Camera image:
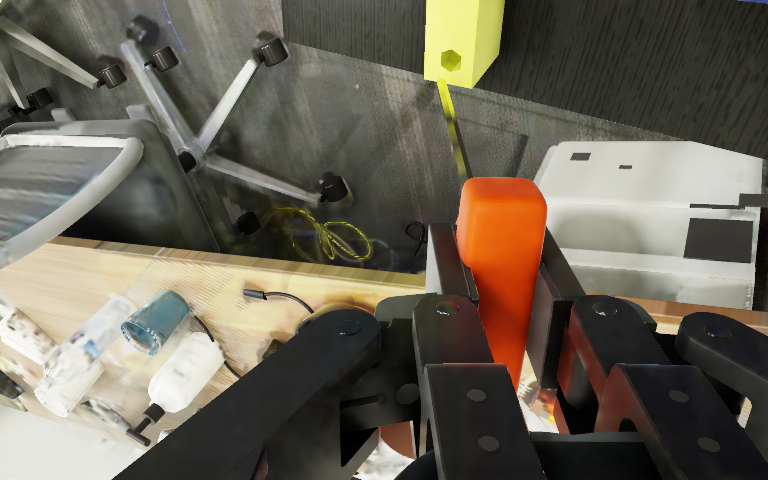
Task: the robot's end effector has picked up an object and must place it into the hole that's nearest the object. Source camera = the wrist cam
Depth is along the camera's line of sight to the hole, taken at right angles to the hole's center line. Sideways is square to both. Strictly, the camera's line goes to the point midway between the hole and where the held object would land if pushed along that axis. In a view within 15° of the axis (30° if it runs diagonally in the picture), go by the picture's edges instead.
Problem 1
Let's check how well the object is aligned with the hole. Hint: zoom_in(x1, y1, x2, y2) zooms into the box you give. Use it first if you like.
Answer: zoom_in(390, 20, 490, 120)
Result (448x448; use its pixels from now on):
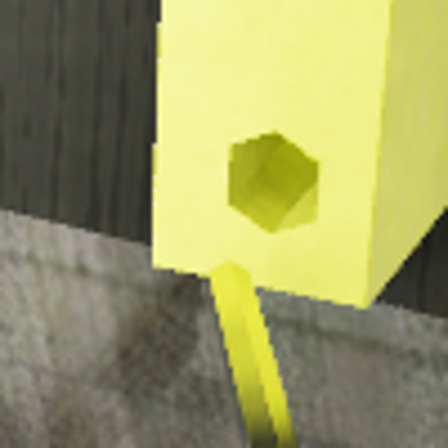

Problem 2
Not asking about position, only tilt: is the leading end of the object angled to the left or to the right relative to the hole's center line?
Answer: left

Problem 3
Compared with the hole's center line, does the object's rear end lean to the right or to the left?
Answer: right

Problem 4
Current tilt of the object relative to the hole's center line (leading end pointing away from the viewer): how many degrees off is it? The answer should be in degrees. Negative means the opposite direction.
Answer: 21

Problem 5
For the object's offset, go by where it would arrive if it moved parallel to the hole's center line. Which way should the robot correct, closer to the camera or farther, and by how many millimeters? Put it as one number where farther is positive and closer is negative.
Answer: -8 mm

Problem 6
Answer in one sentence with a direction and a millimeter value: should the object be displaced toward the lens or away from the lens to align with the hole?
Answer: It should be displaced 8 mm toward the lens.
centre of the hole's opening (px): x=273, y=183
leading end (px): x=227, y=279
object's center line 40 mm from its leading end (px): x=259, y=430
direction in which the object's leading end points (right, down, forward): [0.00, -0.53, 0.85]
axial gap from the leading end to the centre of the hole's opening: 0.6 cm
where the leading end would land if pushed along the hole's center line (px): x=248, y=255
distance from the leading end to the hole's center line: 0.8 cm
